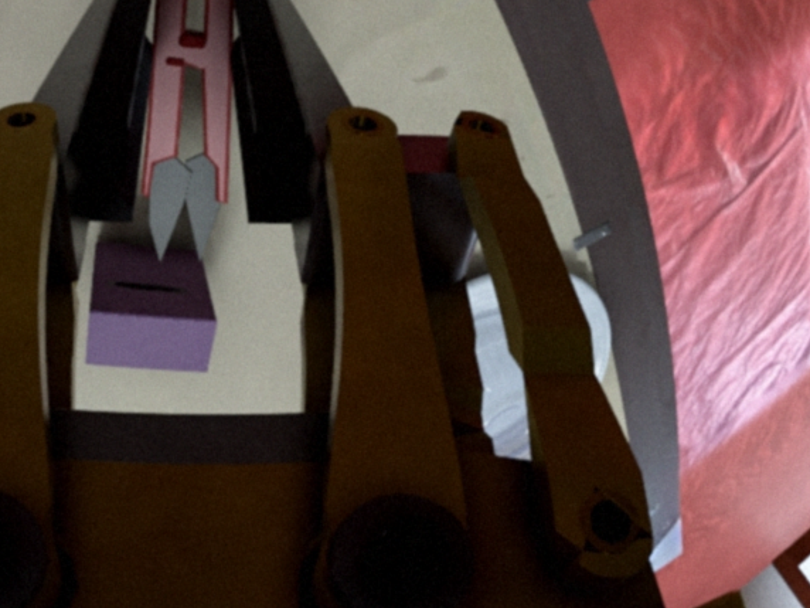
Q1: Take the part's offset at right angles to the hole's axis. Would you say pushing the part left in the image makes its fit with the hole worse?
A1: No

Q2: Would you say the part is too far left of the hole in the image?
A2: No

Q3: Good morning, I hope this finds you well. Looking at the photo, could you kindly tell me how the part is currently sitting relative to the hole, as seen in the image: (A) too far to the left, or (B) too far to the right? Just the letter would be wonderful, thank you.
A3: B

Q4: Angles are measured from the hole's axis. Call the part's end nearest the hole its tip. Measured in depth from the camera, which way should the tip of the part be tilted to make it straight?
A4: Toward the camera

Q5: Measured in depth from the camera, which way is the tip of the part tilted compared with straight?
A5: Away from the camera

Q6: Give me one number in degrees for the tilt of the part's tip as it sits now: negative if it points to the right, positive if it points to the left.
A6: -4.3°

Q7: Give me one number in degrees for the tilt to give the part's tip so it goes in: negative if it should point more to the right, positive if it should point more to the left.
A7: +4.3°

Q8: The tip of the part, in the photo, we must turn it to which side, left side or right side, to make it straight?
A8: left

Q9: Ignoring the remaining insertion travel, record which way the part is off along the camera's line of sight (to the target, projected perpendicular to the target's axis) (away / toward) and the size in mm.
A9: Toward, 3 mm
